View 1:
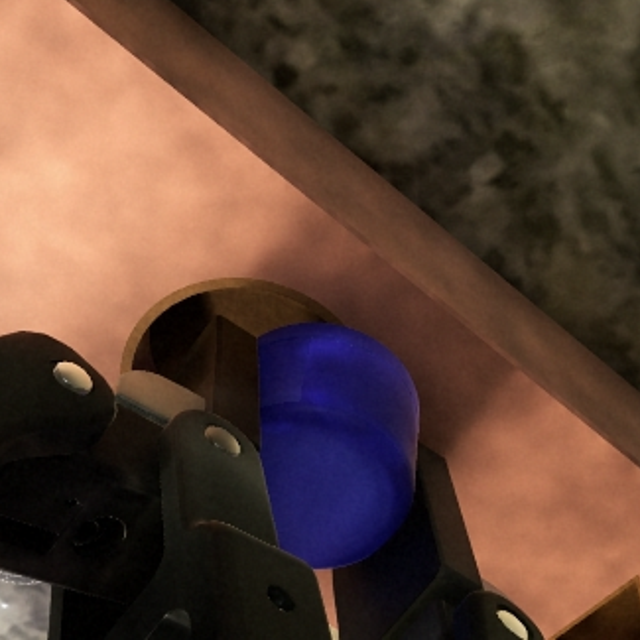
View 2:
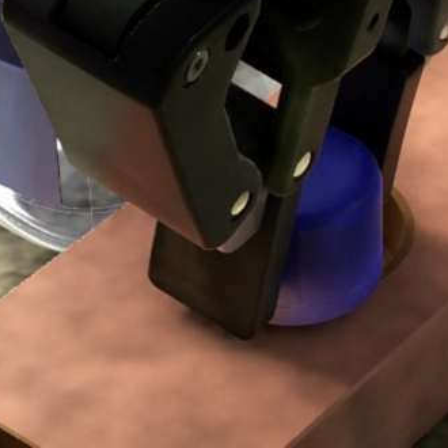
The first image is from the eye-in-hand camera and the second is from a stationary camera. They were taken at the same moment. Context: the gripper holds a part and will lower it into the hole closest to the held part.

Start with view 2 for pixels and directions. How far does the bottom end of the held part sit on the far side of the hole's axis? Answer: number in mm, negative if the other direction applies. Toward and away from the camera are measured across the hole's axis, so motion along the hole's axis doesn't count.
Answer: -12
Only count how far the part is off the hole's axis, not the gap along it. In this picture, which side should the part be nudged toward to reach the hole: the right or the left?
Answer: It should be nudged toward the right.
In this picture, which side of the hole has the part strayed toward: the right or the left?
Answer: It has strayed toward the left.
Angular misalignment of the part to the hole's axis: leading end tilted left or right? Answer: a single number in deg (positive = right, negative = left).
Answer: 1
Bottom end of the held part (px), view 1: (319, 406)
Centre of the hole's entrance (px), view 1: (245, 390)
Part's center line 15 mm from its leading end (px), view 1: (309, 467)
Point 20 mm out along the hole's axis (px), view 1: (224, 469)
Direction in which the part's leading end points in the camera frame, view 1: [0.10, -0.45, 0.89]
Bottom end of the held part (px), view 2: (291, 266)
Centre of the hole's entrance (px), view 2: (300, 225)
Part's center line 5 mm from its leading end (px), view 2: (291, 243)
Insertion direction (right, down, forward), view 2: [0.02, 0.79, 0.61]
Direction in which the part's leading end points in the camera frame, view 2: [0.03, 0.80, 0.61]
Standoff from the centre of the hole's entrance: 1 mm
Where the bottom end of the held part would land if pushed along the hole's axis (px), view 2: (291, 269)
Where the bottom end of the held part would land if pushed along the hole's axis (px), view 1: (319, 404)
